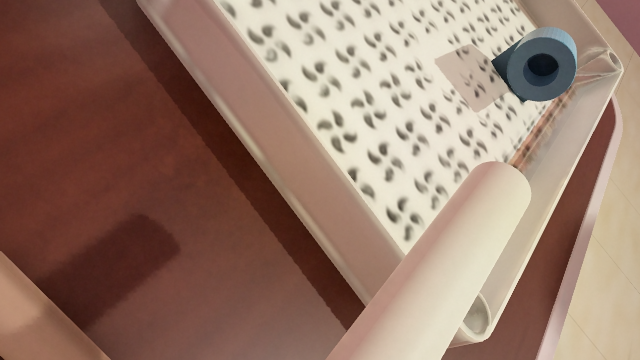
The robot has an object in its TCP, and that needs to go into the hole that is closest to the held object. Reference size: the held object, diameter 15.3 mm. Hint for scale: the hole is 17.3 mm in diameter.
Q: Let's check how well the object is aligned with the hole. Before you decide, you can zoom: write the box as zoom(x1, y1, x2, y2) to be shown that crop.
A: zoom(300, 10, 640, 350)
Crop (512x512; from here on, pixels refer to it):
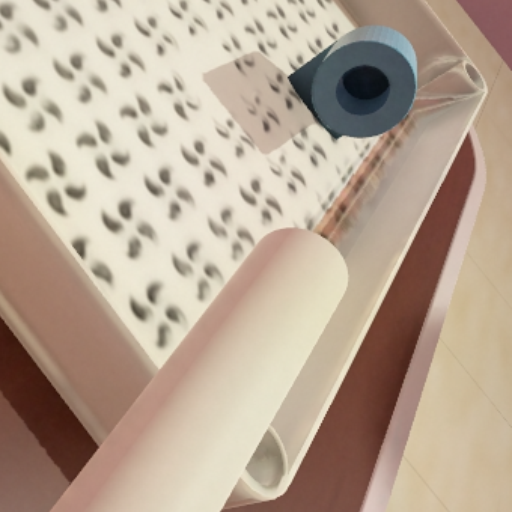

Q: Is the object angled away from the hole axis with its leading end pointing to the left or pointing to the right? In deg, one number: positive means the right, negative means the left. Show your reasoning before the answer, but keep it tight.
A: Leading end at (298, 270)
50 mm back along its center line: (157, 481)
If it were straight, that would be at (240, 442)
The difference has a component of 81.8 px to the left
At about 9.09 px/mm, that's 81.8 / 9.09 = 9.0 mm
Its tail end leans asin(9.0 / 50) = 10° that way, so its leading end points to the right
=> 10

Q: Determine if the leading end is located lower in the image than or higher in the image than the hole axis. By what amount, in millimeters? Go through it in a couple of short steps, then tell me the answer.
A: Leading end at (298, 270), hole at (362, 90)
Gap along the axis ≈ 176.1 mm
Pushed straight in, it lands at (362, 81)
Its miss has a component of 8.9 px toward the top of the picture
Scale that way ≈ 2.93 px/mm
Offset = 8.9 / 2.93 = 3.0 mm
=> 3.0 mm higher

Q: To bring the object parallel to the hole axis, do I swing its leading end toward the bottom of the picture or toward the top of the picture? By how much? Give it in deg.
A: 11 degrees down

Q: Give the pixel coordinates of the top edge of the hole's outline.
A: (366, 65)

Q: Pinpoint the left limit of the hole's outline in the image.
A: (336, 88)

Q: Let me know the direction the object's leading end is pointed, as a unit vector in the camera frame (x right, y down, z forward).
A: [0.56, -0.49, 0.67]
